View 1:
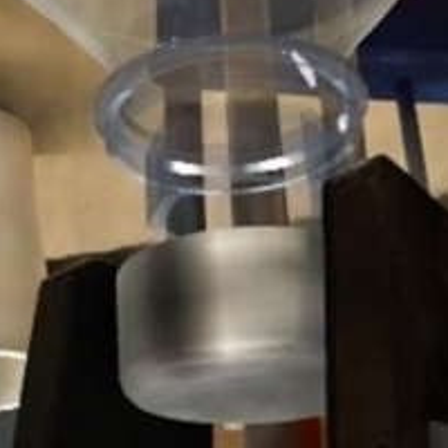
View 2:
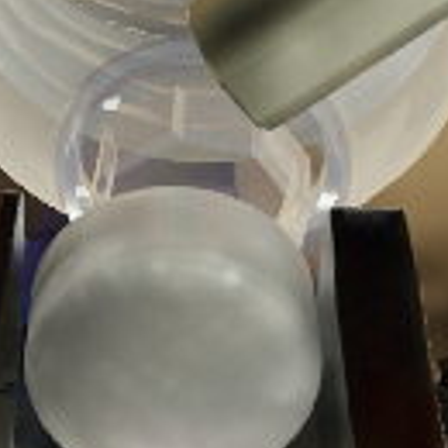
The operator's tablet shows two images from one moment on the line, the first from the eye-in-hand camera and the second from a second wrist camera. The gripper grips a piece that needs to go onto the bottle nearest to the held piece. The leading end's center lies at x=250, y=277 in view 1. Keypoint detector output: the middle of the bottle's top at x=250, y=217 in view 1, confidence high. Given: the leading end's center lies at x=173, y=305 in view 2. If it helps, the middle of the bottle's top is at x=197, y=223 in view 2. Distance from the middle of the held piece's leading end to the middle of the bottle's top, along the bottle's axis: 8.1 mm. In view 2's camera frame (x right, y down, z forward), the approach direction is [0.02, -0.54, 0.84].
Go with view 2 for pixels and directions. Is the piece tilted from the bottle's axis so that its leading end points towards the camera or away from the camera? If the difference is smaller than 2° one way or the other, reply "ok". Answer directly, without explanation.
ok

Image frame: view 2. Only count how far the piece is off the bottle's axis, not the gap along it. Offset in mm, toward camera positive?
-3.6 mm

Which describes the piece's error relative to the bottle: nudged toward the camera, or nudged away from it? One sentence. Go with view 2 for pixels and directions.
It's nudged away from the camera.

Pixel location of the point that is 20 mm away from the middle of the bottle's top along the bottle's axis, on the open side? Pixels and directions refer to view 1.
x=265, y=408

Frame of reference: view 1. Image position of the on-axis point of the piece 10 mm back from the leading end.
x=255, y=378

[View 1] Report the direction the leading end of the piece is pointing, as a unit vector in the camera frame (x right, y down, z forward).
[-0.05, -0.86, 0.50]

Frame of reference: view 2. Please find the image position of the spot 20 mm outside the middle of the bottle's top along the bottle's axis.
x=191, y=361

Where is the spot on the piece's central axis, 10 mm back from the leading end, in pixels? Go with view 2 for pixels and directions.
x=171, y=377

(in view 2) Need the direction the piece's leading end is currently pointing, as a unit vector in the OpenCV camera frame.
[0.00, -0.53, 0.85]

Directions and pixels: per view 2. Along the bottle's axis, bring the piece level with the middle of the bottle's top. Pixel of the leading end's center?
x=176, y=252

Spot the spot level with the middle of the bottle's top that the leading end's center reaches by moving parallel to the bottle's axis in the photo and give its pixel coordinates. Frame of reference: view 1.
x=244, y=202
